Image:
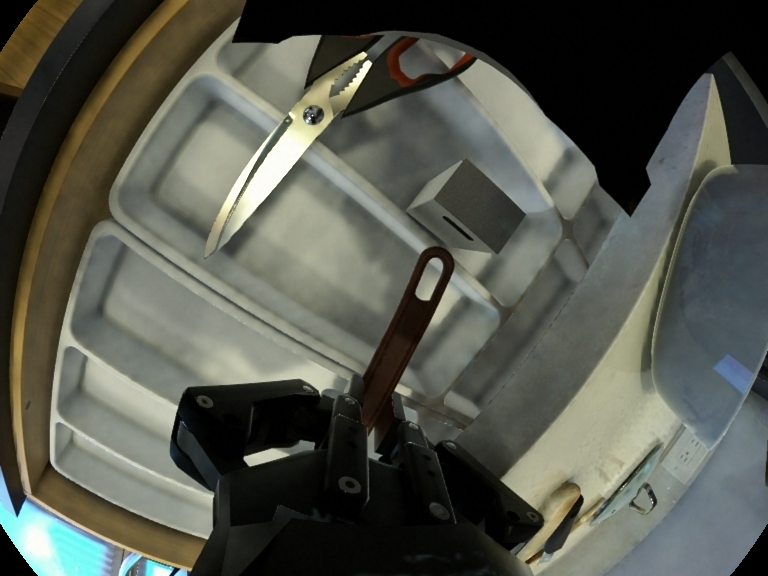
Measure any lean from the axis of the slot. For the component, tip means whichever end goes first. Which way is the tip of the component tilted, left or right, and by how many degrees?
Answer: Left, 13 degrees
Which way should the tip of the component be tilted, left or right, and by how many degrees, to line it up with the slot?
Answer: Right, 13 degrees
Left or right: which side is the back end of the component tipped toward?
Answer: Right
